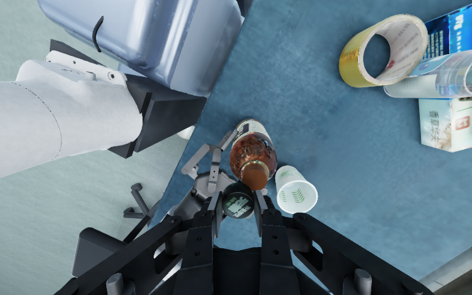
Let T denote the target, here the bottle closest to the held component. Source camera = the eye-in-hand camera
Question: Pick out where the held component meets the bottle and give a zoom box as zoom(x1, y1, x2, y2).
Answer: zoom(180, 140, 290, 250)
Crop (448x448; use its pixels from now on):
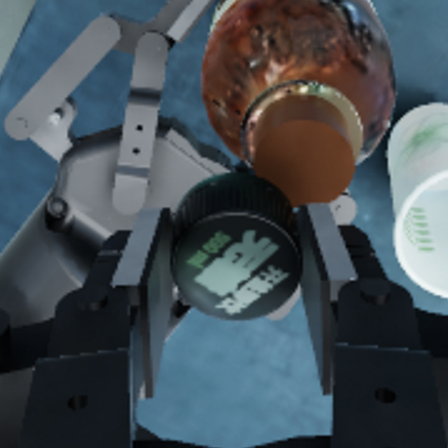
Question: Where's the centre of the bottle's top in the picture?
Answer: (303, 165)
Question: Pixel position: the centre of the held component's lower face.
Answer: (235, 226)
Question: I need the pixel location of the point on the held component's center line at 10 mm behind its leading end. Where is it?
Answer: (235, 251)
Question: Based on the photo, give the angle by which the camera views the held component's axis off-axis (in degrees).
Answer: 34
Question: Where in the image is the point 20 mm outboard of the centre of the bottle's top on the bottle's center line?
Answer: (305, 213)
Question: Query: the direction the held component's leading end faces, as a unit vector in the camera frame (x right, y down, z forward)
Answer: [0.01, -0.29, 0.96]
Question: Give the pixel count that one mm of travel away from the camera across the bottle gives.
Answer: 3.5
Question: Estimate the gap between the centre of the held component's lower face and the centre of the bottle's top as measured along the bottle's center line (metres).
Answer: 0.0059
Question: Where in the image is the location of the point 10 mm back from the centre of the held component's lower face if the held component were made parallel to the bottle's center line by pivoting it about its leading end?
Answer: (231, 252)
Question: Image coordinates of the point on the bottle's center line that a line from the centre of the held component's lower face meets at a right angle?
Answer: (304, 178)
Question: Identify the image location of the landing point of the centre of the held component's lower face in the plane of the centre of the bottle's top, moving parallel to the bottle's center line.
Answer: (237, 212)
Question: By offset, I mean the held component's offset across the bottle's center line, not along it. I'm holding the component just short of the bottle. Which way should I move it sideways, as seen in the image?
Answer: Right.
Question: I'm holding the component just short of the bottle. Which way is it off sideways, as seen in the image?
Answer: Left.
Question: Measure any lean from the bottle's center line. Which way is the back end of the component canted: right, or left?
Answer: It's canted right.
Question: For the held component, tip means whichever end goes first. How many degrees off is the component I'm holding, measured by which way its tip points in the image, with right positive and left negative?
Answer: -5°
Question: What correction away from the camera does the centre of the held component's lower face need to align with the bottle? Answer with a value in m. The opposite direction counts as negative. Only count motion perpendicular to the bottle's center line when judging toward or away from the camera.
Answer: -0.0152
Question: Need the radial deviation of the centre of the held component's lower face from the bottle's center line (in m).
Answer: 0.0221
